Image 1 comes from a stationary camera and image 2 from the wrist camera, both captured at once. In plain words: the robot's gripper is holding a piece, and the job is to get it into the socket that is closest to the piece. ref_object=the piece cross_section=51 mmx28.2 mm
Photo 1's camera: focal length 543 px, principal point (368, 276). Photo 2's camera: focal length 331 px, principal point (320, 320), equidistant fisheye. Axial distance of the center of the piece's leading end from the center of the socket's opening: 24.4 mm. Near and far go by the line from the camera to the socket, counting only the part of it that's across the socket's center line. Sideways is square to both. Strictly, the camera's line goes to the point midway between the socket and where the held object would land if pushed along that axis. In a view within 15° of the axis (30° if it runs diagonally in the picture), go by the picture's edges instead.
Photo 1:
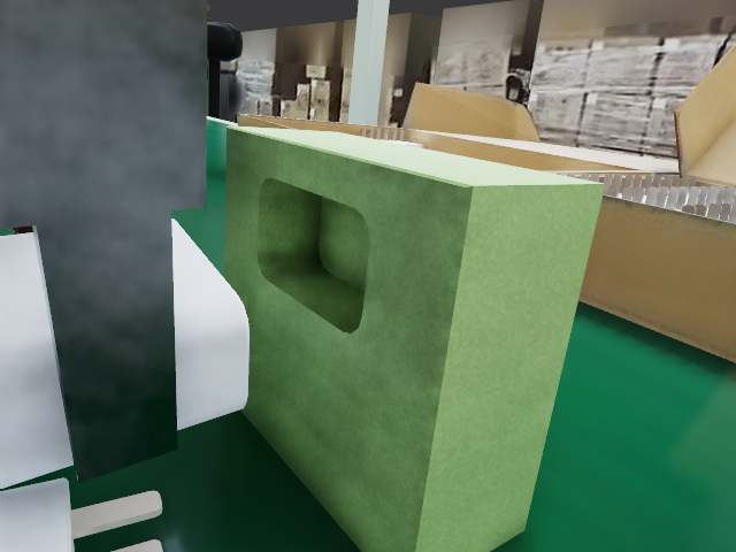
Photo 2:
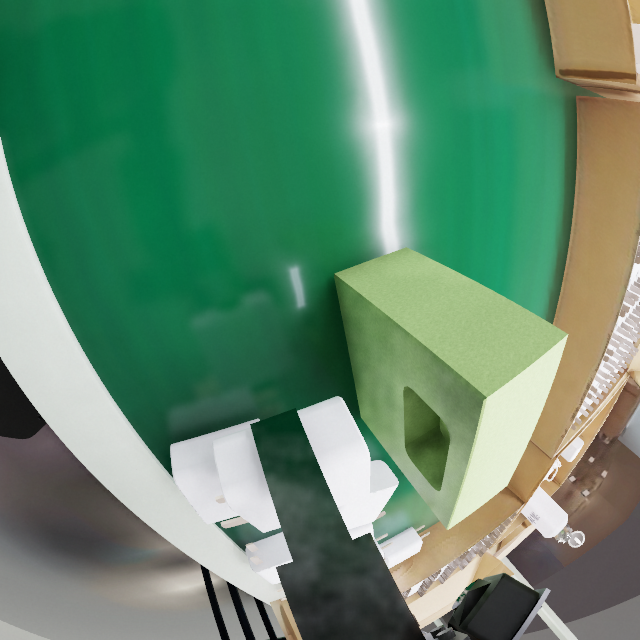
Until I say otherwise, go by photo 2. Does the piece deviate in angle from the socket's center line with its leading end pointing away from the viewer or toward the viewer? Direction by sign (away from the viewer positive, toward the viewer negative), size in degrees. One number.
-1
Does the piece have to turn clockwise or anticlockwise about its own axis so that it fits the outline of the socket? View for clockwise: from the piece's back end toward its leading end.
anticlockwise
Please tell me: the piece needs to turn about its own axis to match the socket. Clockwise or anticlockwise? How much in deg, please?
9° anticlockwise
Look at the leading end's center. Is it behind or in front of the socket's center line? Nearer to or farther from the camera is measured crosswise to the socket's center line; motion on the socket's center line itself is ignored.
behind
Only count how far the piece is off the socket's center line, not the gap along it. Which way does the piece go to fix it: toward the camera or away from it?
Toward the camera, 4.4 mm.
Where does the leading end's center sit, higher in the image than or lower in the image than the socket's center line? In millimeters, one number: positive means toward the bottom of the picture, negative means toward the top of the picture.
-11.4
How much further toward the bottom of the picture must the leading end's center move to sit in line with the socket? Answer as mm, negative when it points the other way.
11.4
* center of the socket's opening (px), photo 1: (304, 249)
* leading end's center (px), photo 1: (205, 305)
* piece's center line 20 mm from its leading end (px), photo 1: (112, 325)
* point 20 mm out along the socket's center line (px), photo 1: (227, 255)
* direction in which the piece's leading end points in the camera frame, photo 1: [0.82, -0.18, 0.55]
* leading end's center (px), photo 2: (356, 449)
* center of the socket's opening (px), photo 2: (423, 443)
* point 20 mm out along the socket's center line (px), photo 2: (381, 468)
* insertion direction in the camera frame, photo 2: [0.90, -0.37, 0.23]
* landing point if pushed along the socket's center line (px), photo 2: (407, 422)
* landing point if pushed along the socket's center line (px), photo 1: (297, 292)
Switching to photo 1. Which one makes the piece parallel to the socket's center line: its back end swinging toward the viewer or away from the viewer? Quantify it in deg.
3° toward
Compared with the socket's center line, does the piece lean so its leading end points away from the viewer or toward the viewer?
toward
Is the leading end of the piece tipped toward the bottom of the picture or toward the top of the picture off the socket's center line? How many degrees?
4° up
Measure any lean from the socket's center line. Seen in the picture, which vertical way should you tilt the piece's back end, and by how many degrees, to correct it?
Up, 4°
